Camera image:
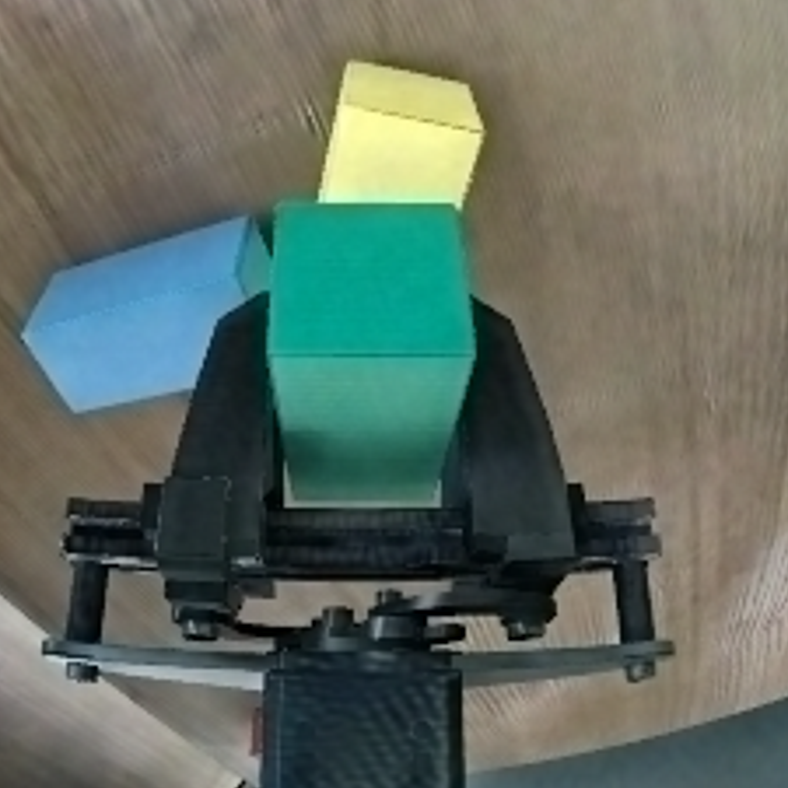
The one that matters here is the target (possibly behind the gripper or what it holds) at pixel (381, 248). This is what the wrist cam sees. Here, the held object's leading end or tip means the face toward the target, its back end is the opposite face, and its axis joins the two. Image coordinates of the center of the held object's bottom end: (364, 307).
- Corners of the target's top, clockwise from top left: (341, 101), (488, 131), (412, 367), (291, 347)
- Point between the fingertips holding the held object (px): (365, 327)
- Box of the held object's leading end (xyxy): [275, 199, 458, 383]
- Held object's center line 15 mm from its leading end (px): (365, 375)
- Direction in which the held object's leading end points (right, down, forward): [0.02, -0.82, 0.57]
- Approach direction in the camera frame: [0.03, -0.60, 0.80]
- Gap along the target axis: 18 mm
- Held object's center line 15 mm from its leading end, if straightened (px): (365, 358)
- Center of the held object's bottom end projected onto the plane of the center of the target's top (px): (364, 257)
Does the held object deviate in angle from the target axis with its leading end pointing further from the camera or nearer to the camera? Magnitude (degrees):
19° nearer
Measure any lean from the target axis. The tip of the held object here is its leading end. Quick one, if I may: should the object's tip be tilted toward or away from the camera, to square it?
Away
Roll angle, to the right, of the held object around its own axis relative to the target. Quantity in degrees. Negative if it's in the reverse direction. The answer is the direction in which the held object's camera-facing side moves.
-11
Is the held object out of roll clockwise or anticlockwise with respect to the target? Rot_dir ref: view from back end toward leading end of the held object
Anticlockwise
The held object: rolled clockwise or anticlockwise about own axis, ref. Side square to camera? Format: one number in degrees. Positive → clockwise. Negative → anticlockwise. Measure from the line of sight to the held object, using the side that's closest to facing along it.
1
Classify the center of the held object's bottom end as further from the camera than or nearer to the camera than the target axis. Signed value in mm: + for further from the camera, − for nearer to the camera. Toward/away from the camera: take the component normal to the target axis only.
2
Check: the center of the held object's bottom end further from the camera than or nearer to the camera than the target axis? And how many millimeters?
2 mm further
